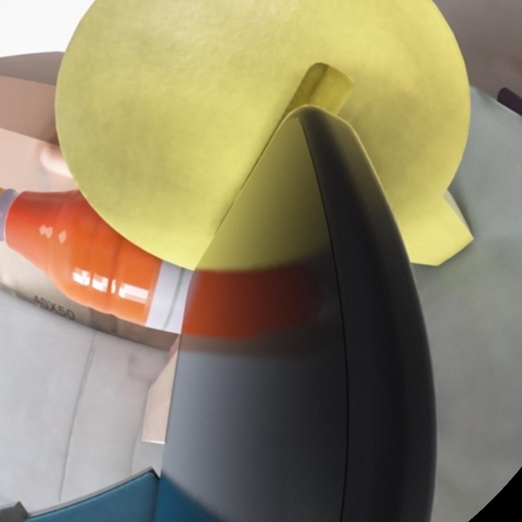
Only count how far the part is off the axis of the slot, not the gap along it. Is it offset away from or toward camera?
Toward
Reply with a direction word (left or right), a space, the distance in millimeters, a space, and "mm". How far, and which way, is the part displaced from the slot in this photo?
left 8 mm
